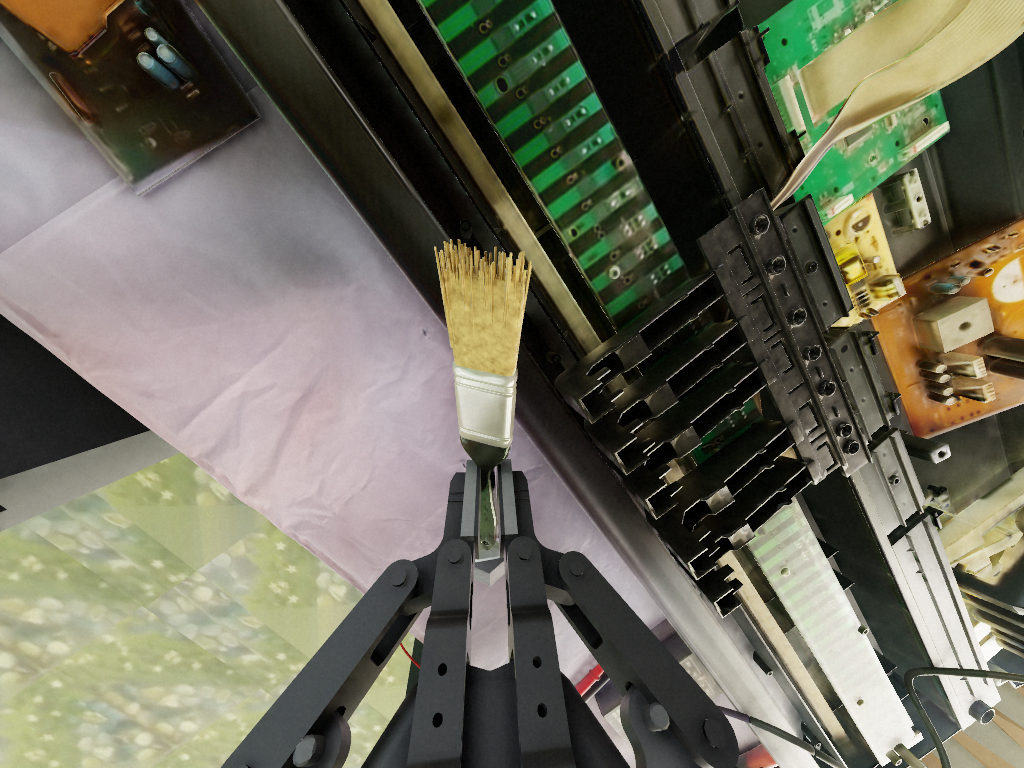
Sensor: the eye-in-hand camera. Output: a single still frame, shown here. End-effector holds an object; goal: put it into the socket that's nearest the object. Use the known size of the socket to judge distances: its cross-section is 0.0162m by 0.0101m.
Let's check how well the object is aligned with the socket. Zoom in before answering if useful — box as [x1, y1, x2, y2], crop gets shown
[440, 490, 540, 590]
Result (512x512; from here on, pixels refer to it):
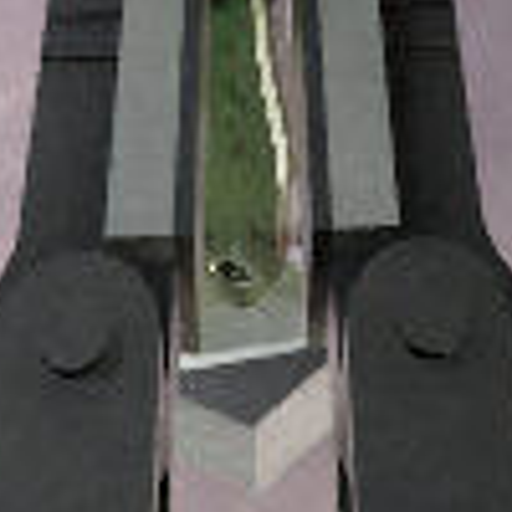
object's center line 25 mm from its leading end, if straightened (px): (235,192)

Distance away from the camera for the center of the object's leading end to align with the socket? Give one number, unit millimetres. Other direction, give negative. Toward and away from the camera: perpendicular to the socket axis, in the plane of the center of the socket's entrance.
-2
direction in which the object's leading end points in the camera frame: [-0.04, 0.78, 0.62]

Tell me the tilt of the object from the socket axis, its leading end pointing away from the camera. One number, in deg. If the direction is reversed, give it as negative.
-1
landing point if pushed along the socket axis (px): (240,286)
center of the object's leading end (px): (240,284)
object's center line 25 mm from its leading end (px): (239,189)

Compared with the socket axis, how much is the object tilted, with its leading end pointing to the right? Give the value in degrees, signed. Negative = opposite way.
-1
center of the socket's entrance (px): (241,306)

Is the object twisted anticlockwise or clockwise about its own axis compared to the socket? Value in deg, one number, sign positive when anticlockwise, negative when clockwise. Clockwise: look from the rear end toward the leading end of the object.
-27
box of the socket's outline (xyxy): [174, 254, 309, 360]
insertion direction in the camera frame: [-0.03, 0.77, 0.63]
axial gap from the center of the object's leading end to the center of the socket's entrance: 1 mm
